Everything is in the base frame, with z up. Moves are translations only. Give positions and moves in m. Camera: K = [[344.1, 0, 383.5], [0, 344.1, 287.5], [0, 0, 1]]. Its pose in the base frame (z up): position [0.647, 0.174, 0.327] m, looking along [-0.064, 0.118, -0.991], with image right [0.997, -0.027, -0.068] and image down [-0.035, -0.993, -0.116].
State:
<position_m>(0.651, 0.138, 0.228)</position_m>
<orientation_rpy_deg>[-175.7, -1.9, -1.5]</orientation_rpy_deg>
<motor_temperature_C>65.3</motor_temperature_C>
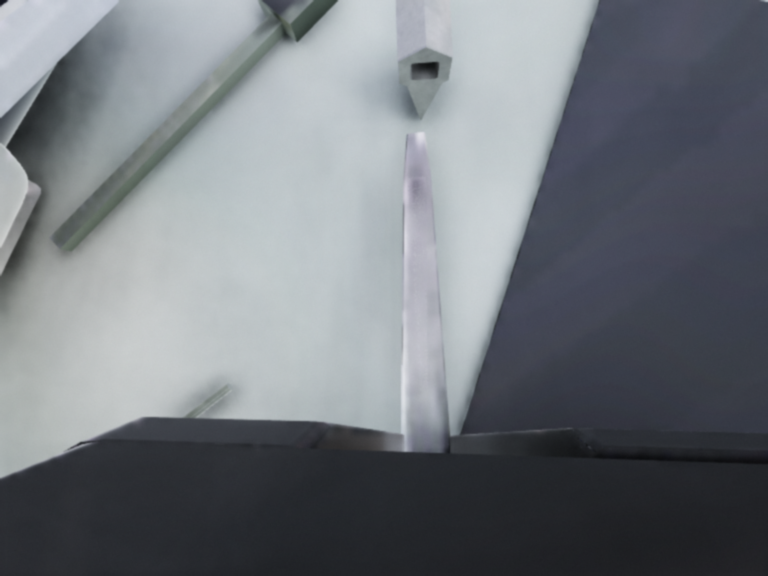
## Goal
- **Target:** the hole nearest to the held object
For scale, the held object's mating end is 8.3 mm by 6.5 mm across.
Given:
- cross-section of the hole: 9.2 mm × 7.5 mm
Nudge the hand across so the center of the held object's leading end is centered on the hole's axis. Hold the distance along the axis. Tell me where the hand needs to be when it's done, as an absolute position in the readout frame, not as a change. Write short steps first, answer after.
Now at (0.651, 0.138, 0.228)
Move by (0.004, 0.000, 0.000)
x: 0.651 + 0.004 = 0.655
y: 0.138 + 0.000 = 0.138
z: 0.228 + 0.000 = 0.228
=> (0.655, 0.138, 0.228)

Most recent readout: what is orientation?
[-175.7, -1.9, -1.5]
